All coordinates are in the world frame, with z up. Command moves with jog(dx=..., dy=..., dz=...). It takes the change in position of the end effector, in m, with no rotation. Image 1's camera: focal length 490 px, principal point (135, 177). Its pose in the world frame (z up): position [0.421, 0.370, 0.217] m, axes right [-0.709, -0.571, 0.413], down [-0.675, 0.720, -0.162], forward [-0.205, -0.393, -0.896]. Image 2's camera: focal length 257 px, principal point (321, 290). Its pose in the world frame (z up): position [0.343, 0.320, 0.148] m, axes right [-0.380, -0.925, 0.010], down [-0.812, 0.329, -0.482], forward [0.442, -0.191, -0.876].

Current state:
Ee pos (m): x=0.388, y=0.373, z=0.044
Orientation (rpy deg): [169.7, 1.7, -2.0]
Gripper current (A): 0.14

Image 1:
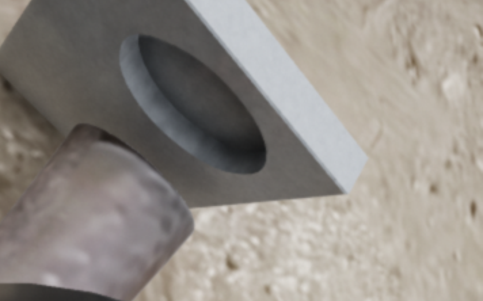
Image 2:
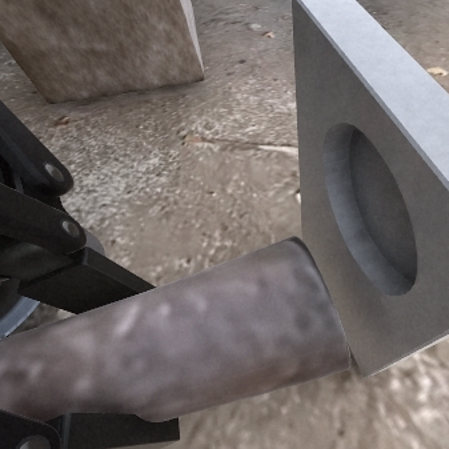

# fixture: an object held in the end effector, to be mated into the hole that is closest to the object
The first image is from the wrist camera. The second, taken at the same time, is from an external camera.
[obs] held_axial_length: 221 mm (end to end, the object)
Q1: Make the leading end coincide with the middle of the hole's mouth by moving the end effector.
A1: jog(dx=0.007, dy=-0.015, dz=0.033)

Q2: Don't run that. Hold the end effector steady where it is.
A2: jog(dx=0.000, dy=0.000, dz=0.000)
